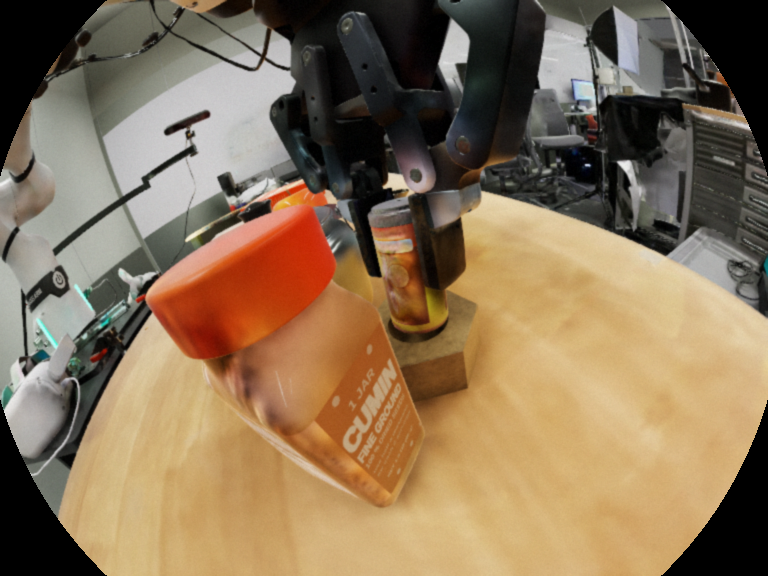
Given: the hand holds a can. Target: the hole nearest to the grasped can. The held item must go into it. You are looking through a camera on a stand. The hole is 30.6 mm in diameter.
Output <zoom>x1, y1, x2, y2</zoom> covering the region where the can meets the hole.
<zoom>330, 170, 540, 380</zoom>
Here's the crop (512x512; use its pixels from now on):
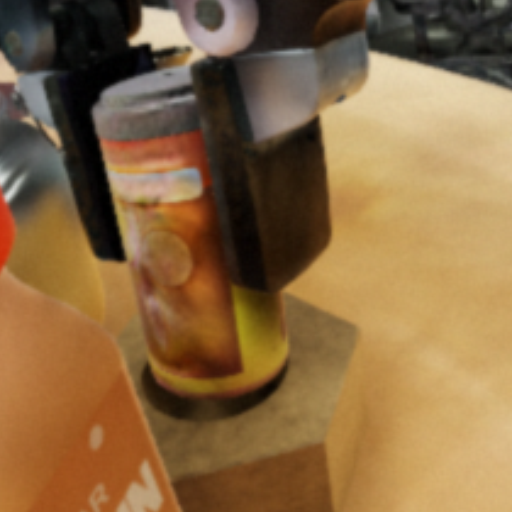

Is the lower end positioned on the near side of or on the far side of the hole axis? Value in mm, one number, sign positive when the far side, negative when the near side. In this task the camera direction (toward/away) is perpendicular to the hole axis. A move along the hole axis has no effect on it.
0
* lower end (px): (221, 361)
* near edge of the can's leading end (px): (232, 401)
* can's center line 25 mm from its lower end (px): (197, 247)
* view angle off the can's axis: 57°
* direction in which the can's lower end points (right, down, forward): [0.23, 0.87, 0.43]
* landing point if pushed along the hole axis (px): (222, 365)
